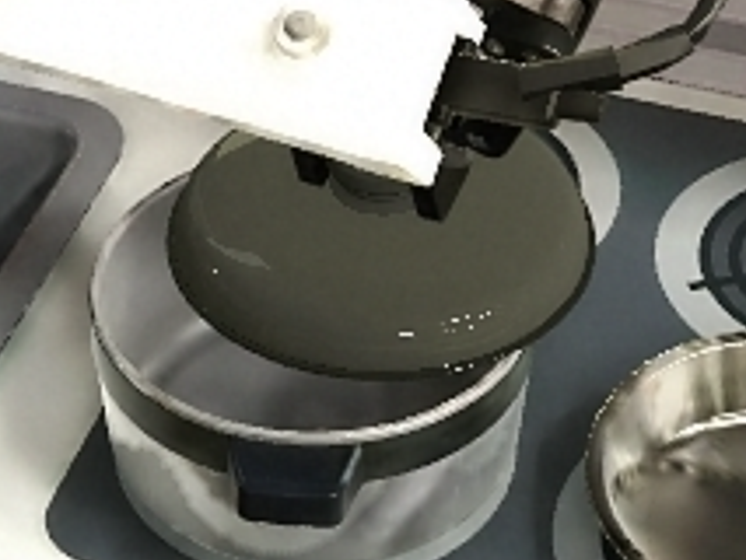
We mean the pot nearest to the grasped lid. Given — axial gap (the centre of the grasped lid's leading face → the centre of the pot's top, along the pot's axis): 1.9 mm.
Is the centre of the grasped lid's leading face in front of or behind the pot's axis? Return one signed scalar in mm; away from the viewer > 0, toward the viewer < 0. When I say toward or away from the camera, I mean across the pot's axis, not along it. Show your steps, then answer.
Lower end at (381, 241), pot at (314, 282)
Gap along the axis ≈ 1.9 mm
Pushed straight on, it lands at (381, 246)
Its miss has a component of 36.9 px away from the viewer
Scale that way ≈ 2.32 px/mm
Offset = 36.9 / 2.32 = 15.9 mm
Final answer: 15.9
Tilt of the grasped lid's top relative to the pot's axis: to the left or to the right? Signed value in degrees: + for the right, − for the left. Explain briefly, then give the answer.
Lower end at (381, 241)
20 mm back along its center line: (382, 185)
If it were straight, that would be at (383, 186)
The difference has a component of 0.6 px to the left
At about 3.6 px/mm, that's 0.6 / 3.6 = 0.2 mm
Its top leans asin(0.2 / 20) = 1° that way, so its lower end points to the right
Final answer: -1
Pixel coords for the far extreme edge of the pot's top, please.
(318, 143)
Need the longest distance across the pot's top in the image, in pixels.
446
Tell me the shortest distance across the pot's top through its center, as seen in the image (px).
293
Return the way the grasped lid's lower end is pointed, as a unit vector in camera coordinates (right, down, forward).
[-0.03, 0.74, 0.67]
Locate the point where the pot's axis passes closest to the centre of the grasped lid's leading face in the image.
(314, 277)
